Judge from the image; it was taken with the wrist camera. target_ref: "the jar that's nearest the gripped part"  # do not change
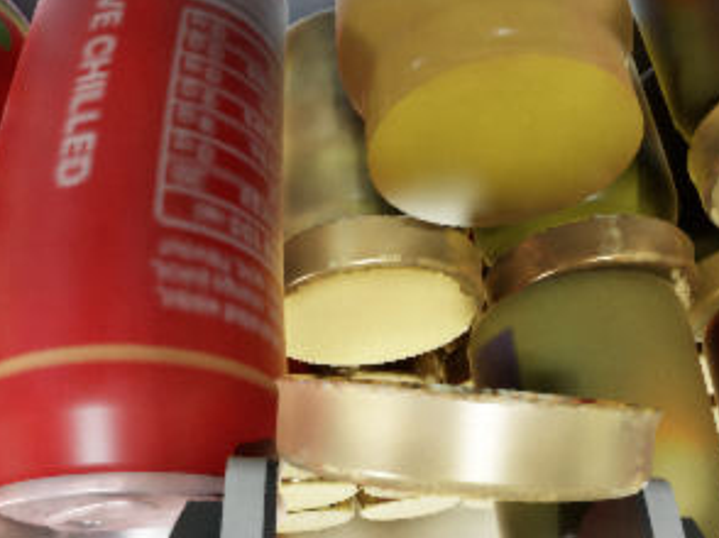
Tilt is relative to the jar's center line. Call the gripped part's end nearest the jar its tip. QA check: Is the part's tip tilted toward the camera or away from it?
The tip is tilted 19° toward the camera.
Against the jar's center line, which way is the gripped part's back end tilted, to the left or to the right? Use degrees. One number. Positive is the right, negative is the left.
-15
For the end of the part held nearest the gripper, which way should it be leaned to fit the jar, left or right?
right
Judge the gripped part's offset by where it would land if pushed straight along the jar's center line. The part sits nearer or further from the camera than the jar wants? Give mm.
Nearer, 1.2 mm.
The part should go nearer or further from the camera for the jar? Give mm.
Further, 1.2 mm.
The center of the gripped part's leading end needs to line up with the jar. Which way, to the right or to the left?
right
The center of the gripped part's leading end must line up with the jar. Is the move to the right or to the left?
right
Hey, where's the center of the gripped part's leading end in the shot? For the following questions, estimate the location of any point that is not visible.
x=469, y=389
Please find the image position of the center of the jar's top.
x=507, y=152
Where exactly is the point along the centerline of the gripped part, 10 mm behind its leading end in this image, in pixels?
x=463, y=464
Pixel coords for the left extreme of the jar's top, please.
x=369, y=178
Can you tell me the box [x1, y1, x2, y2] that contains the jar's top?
[367, 55, 643, 227]
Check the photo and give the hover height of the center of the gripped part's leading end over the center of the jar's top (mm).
37.8 mm
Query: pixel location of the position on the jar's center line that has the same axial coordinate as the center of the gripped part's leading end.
x=552, y=377
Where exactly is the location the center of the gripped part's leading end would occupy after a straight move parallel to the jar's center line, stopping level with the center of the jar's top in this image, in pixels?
x=435, y=160
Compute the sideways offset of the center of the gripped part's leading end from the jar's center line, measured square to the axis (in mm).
11.3 mm
